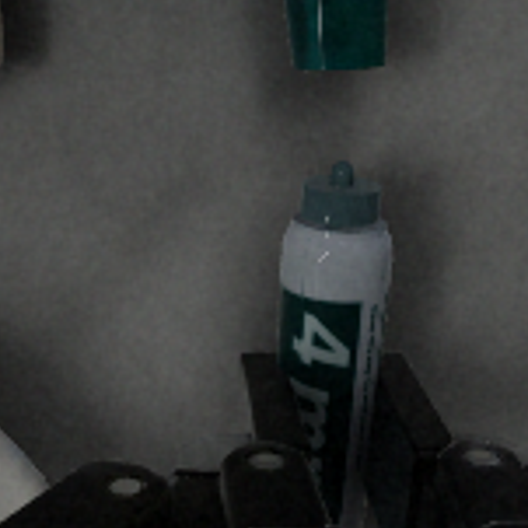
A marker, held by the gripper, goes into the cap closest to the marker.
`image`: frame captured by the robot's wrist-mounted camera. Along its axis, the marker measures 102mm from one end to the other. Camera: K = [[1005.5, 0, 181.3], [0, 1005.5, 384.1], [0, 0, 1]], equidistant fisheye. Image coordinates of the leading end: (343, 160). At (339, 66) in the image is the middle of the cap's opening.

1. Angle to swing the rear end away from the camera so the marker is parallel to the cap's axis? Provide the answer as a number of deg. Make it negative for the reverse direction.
-2

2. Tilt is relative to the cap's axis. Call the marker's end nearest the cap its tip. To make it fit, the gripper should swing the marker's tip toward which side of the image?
Left

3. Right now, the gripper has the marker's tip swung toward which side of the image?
Right

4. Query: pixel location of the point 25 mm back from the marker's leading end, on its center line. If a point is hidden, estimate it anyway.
(332, 313)

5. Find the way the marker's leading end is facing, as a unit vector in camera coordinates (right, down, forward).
[0.02, -0.91, -0.42]

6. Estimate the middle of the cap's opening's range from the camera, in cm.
16.1 cm

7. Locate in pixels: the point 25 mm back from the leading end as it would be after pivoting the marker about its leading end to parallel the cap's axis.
(348, 315)

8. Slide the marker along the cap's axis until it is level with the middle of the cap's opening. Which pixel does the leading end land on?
(339, 70)

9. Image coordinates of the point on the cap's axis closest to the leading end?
(343, 153)
